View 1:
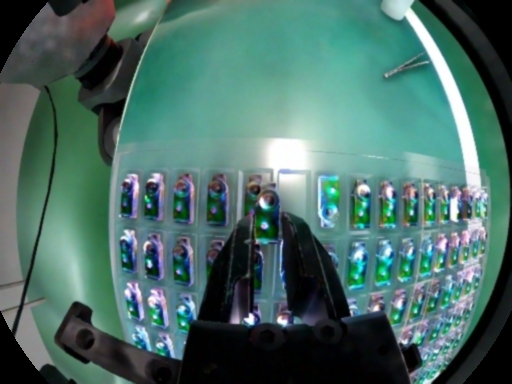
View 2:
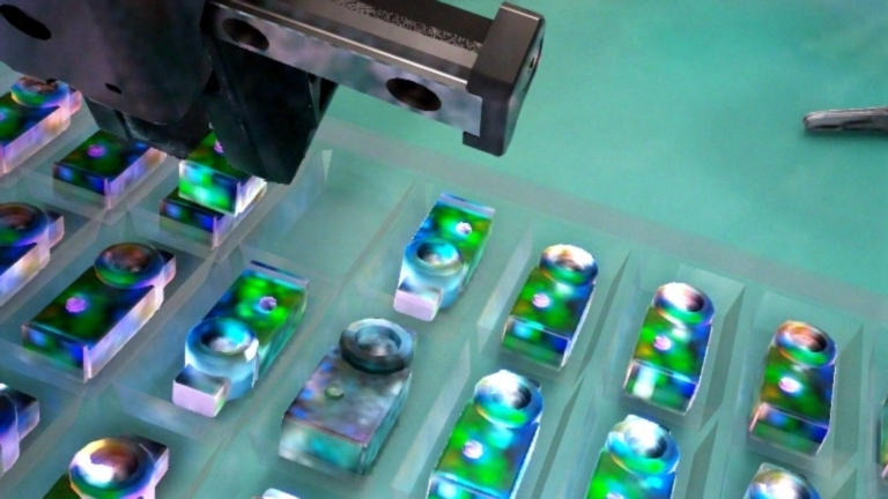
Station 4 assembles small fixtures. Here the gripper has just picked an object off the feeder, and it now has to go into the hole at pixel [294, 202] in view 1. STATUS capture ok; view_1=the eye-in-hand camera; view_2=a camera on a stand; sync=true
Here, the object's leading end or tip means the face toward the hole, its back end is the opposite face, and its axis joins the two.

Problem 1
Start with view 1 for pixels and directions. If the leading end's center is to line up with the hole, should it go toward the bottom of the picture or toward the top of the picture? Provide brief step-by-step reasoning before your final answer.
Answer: Leading end at (267, 211), hole at (294, 202)
Gap along the axis ≈ 8.7 mm
Pushed straight in, it lands at (266, 211)
Its miss has a component of 9.4 px toward the bottom of the picture
Scale that way ≈ 1.65 px/mm
Offset = 9.4 / 1.65 = 5.7 mm
Final answer: Up
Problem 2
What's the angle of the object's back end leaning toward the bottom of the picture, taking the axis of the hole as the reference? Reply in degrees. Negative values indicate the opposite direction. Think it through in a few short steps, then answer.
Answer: Leading end at (267, 211)
10 mm back along its center line: (268, 213)
If it were straight, that would be at (267, 211)
The difference has a component of 2.0 px toward the bottom of the picture
At about 1.96 px/mm, that's 2.0 / 1.96 = 1.0 mm
Its back end leans asin(1.0 / 10) = 6° that way, so its leading end points toward the top of the picture
Final answer: 6
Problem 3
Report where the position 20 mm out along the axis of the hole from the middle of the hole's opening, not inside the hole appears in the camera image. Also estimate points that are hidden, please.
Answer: (300, 200)
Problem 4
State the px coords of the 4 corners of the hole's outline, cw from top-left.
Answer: (277, 168), (311, 170), (310, 235), (275, 235)
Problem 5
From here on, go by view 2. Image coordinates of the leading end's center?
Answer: (247, 160)
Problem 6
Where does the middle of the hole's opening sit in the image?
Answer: (333, 207)
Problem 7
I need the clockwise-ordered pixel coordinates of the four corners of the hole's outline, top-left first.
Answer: (325, 147), (417, 177), (342, 278), (237, 242)
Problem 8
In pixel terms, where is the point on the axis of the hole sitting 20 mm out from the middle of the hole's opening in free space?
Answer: (344, 121)
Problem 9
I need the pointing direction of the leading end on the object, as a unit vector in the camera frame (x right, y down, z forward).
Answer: [-0.17, 0.73, 0.66]
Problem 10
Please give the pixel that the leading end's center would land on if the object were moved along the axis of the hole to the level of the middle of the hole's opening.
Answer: (244, 197)
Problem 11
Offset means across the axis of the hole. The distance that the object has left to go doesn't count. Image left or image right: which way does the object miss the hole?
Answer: Image left
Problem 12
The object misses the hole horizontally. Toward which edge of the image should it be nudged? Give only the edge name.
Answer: right
